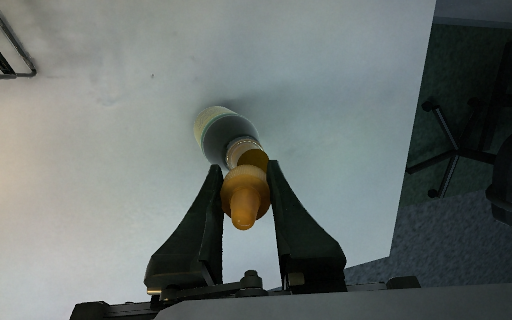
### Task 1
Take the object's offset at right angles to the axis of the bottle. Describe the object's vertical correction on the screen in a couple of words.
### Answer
Move it up

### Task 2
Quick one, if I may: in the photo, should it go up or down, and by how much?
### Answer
Up, 6.9 mm

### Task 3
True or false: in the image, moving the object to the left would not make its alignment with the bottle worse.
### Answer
False

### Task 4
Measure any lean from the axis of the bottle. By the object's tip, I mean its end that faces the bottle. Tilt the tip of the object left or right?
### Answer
Left

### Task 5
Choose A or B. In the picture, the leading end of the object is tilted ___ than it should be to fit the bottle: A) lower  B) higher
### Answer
A

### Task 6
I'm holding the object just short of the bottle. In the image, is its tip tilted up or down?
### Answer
Down

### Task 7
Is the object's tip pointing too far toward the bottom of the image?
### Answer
Yes
